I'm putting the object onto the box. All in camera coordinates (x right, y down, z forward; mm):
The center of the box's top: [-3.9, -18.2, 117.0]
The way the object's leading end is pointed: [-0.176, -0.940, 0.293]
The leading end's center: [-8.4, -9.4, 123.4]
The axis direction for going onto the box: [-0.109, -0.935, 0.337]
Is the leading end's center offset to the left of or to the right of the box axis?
Left

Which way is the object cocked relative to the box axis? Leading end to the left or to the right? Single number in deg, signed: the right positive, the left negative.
-3.9

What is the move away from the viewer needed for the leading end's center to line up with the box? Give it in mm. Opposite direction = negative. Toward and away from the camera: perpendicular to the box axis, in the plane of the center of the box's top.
-9.1

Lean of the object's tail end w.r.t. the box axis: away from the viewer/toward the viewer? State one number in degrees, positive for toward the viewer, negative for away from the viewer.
-2.5
